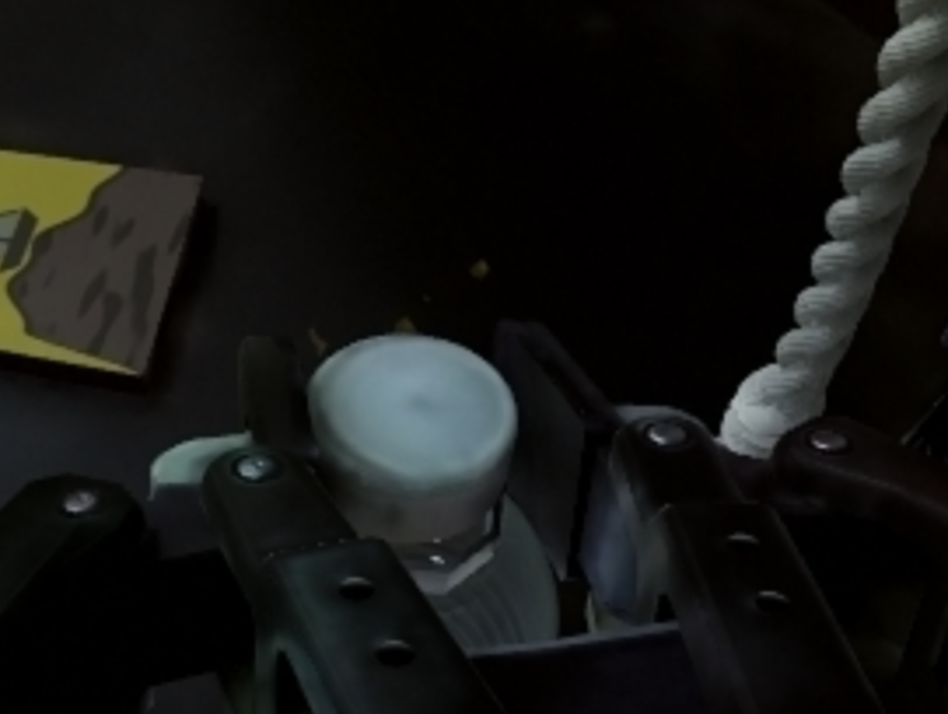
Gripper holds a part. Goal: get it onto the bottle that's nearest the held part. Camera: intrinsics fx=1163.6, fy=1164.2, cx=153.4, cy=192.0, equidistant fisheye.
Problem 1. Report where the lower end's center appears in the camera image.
(403, 461)
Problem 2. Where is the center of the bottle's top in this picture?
(424, 496)
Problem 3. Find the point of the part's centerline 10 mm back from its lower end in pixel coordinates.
(410, 413)
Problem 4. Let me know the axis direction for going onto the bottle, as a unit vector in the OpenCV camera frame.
[0.10, 0.65, 0.75]
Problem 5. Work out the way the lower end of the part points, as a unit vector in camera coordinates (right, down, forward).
[0.05, 0.80, 0.60]
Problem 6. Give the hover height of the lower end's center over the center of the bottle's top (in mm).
3.6 mm
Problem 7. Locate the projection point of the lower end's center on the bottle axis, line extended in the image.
(427, 485)
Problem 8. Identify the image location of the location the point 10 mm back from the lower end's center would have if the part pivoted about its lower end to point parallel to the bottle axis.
(409, 426)
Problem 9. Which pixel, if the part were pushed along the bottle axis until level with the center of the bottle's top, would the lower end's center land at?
(400, 472)
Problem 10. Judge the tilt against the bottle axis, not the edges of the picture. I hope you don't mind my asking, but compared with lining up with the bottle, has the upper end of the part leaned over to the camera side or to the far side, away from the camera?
Far side
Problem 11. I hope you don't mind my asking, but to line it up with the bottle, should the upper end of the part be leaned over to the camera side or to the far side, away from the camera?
Camera side
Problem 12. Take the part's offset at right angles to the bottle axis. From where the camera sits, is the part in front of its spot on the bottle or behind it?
behind
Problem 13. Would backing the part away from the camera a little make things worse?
Yes
